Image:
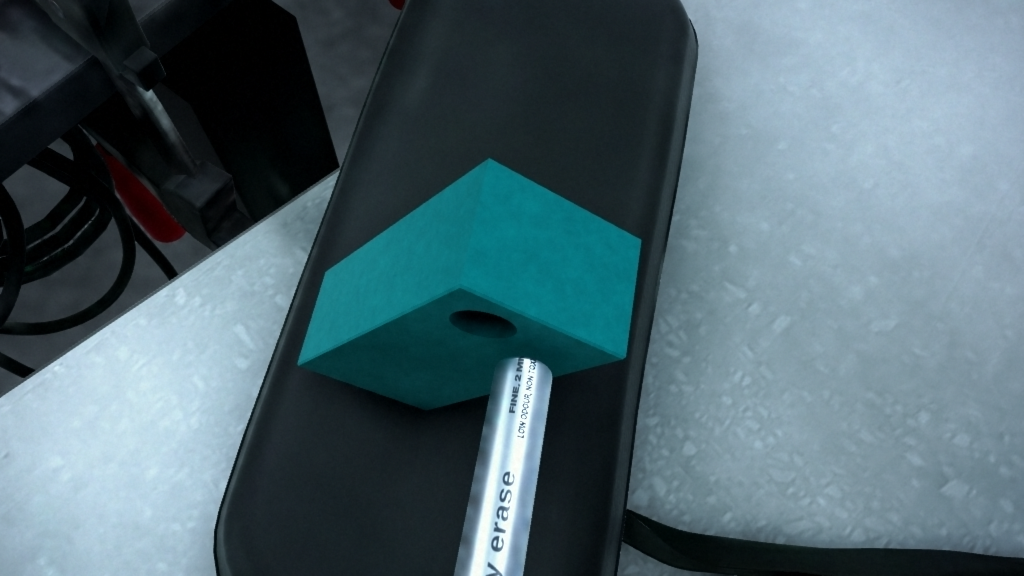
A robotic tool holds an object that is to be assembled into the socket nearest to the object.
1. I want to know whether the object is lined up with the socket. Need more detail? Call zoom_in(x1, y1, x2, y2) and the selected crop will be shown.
zoom_in(360, 256, 680, 576)
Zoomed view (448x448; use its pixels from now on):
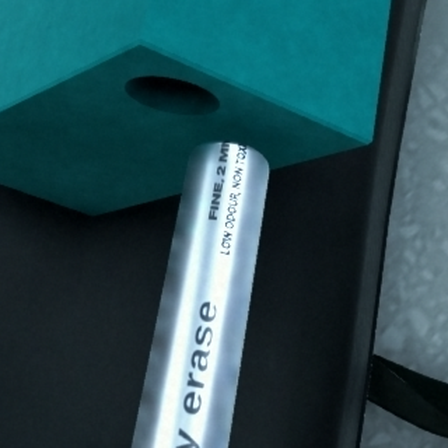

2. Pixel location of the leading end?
(230, 158)

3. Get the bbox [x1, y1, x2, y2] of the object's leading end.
[190, 137, 270, 179]

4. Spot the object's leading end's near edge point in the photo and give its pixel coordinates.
(235, 138)

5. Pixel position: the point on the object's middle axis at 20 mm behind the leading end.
(204, 306)

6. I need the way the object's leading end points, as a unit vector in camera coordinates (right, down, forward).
[0.16, -0.80, 0.57]

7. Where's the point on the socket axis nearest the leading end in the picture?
(163, 138)

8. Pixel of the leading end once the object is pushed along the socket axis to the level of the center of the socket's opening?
(237, 117)

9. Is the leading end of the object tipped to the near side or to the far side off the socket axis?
Far side

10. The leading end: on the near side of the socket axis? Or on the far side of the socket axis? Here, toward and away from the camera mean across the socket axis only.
Far side

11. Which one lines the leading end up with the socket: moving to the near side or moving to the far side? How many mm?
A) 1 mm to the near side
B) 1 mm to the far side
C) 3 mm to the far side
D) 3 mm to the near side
D

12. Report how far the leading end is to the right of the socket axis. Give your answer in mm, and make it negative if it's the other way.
9

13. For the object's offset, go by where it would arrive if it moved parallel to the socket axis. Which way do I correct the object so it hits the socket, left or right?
left
